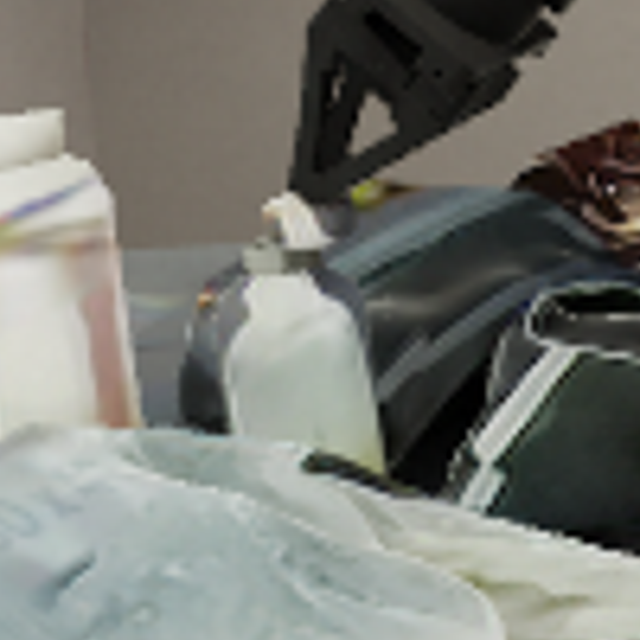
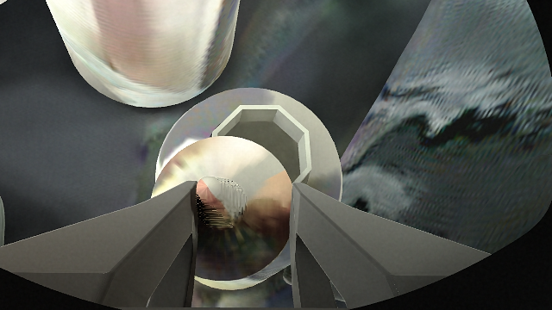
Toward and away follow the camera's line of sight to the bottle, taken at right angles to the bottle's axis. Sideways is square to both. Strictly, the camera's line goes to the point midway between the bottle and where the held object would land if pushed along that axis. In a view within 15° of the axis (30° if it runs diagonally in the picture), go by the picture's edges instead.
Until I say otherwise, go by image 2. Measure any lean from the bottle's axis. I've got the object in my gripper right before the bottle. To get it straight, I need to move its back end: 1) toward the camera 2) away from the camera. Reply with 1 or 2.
2
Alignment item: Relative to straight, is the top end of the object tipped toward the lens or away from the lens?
The top end is tipped 7.3° toward the lens.
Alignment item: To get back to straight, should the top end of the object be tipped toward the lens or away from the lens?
The top end should be tipped 7.3° away from the lens.
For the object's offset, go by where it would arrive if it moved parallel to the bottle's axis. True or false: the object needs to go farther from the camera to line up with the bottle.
True
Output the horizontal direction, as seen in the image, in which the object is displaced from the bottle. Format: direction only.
left
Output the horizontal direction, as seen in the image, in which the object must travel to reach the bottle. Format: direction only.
right
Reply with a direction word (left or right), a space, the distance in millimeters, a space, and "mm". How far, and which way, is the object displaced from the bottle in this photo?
left 2.2 mm
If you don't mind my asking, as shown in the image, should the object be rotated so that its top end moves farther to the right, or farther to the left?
Its top end should move 7.6° farther to the right.
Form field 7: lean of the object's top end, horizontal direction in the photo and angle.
Left, 7.6°
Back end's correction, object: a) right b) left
a
